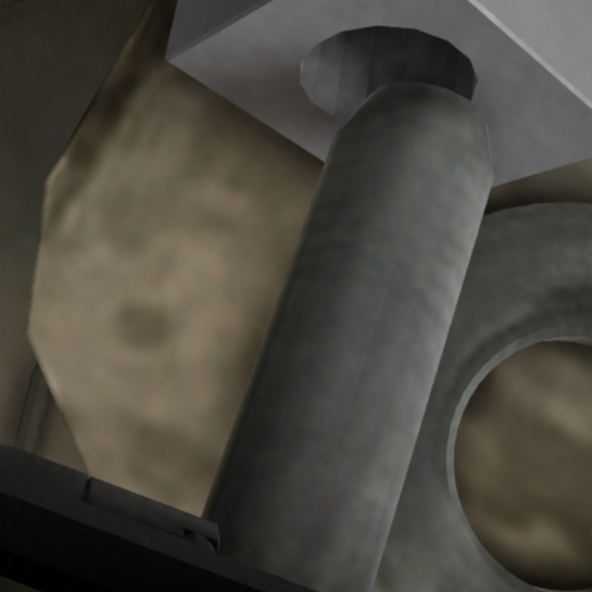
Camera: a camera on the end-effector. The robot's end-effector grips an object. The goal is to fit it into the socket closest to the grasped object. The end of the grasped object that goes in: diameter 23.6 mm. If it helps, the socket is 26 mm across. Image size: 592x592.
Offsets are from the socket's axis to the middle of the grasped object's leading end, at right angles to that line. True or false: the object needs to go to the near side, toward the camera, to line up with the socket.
True

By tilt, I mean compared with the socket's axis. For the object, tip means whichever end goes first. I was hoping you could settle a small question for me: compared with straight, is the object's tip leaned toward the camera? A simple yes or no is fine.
Yes

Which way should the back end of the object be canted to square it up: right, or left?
It should be canted right.

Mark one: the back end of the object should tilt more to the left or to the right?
right

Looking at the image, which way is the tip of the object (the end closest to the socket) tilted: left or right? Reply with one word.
right

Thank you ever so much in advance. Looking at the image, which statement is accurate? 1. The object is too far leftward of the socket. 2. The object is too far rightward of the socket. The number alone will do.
2

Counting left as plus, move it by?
6.4 mm

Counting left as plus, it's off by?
-6.4 mm
